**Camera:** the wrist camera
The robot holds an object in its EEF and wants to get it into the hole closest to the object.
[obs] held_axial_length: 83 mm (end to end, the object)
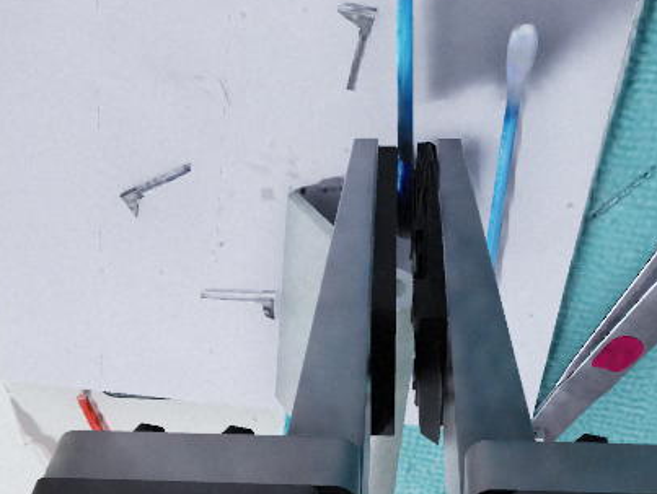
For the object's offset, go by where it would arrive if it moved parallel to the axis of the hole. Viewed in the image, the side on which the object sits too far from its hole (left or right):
Right
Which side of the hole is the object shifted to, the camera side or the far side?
The camera side, 1.4 mm.
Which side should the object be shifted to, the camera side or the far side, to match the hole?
The far side, 1.4 mm.
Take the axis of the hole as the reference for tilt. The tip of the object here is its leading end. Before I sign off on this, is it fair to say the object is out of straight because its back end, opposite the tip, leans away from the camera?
Yes
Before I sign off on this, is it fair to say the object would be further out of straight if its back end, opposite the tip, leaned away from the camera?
Yes
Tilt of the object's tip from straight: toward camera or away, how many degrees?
Toward, 2°
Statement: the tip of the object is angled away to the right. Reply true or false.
true
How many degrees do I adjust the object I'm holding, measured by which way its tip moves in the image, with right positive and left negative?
-6°
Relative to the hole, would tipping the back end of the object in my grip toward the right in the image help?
Yes
